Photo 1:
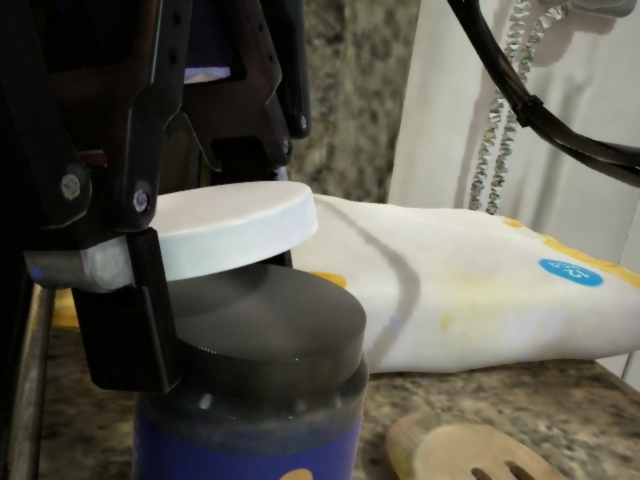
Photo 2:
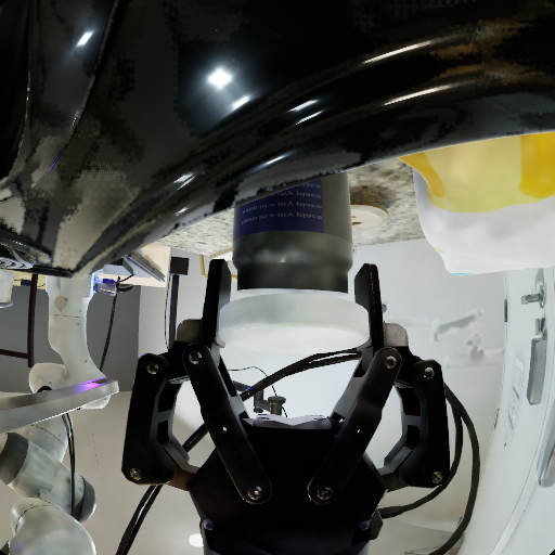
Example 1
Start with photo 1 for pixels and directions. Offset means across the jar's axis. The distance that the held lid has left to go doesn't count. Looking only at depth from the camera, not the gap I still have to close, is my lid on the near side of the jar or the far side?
It's on the far side.
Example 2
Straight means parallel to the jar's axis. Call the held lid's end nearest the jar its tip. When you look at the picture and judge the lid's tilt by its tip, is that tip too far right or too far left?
The tip is too far right.
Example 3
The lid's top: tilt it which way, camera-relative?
Toward the camera.
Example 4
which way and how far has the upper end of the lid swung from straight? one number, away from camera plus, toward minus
+7°
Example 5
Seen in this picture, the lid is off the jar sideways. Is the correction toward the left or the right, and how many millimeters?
Toward the right, 18 mm
